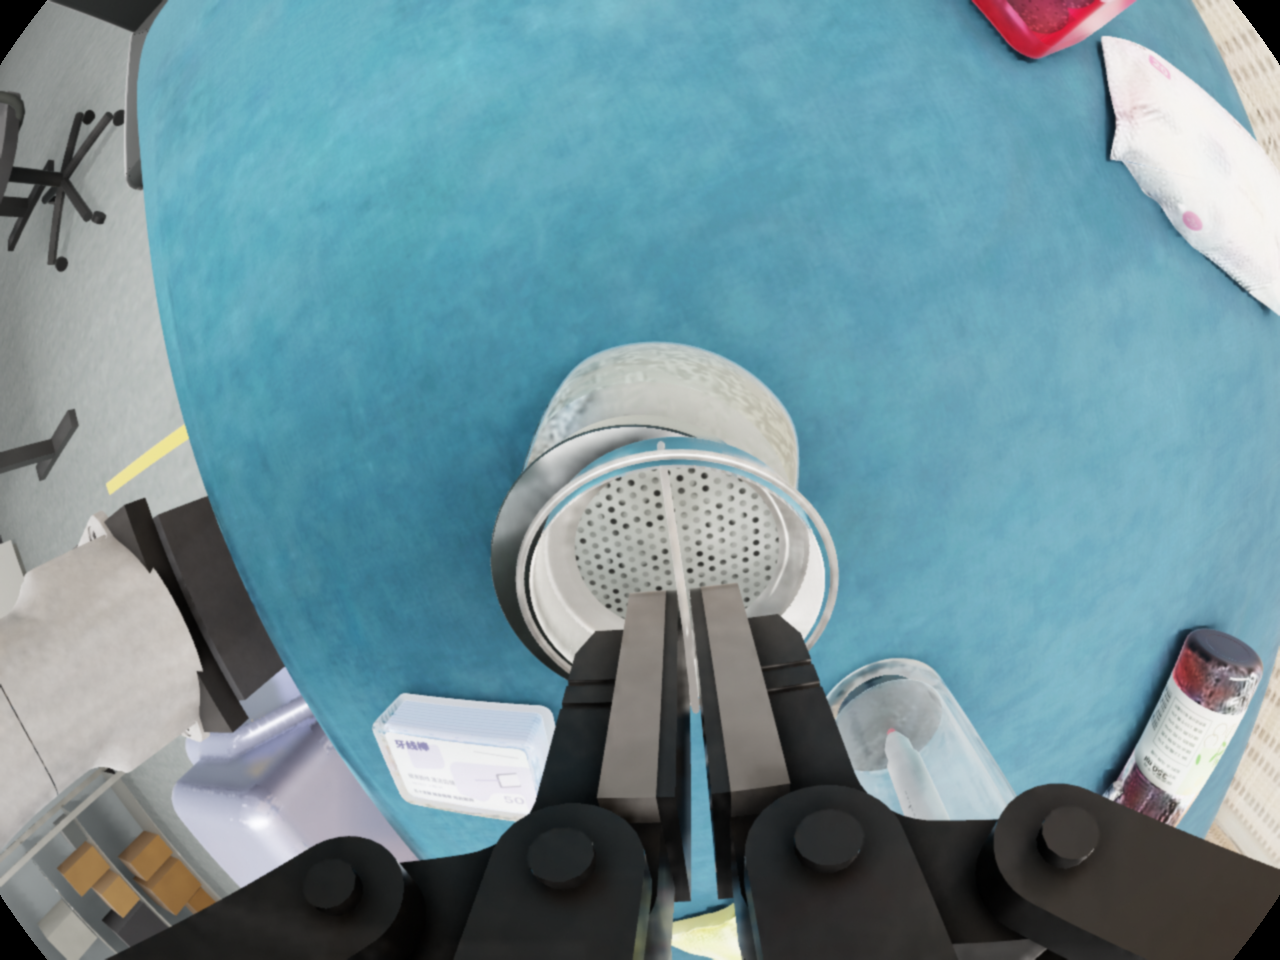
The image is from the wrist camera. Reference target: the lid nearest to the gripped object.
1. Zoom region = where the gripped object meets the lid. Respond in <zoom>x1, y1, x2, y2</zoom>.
<zoom>320, 60, 1050, 790</zoom>
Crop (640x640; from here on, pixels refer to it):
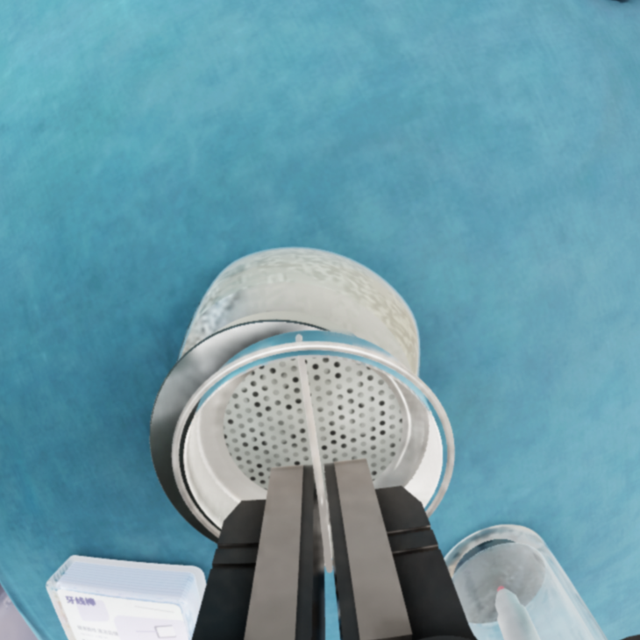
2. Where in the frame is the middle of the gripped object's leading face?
(312, 433)
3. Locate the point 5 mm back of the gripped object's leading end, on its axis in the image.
(313, 448)
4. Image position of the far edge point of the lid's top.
(256, 559)
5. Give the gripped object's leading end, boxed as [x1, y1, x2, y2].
[204, 331, 420, 512]
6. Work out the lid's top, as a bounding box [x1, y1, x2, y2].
[148, 319, 409, 561]
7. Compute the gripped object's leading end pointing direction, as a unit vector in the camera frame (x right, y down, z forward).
[0.05, -0.44, 0.90]
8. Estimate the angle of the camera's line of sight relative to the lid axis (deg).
25
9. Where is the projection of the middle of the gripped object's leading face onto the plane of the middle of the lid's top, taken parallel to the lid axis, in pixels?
(314, 413)
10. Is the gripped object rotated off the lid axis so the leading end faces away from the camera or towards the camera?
towards
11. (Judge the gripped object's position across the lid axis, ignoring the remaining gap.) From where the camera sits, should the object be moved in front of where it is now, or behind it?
behind
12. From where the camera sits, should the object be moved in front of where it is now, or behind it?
behind
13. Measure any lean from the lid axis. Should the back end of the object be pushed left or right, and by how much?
Left, 5°
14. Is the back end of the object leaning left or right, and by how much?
Right, 5°
